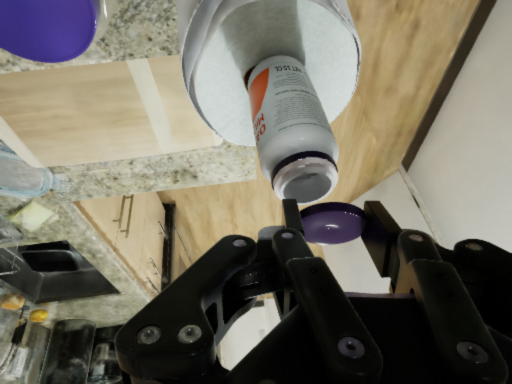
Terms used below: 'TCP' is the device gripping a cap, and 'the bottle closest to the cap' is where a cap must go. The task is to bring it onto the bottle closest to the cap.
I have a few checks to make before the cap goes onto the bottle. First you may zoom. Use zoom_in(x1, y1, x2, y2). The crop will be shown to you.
zoom_in(250, 130, 380, 260)
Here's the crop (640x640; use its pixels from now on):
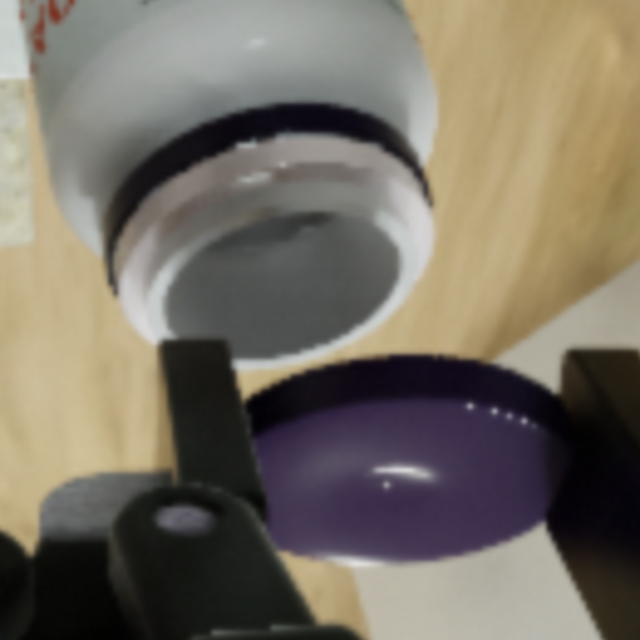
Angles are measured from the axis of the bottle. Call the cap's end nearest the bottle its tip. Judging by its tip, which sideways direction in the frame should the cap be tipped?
Left
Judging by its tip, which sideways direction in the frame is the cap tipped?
Right
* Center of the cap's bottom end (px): (389, 449)
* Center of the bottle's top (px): (282, 292)
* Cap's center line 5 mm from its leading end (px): (393, 490)
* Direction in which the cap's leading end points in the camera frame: [0.04, -0.82, 0.56]
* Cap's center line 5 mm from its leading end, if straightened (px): (401, 489)
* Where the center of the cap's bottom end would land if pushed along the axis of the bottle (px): (336, 280)
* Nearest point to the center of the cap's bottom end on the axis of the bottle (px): (330, 461)
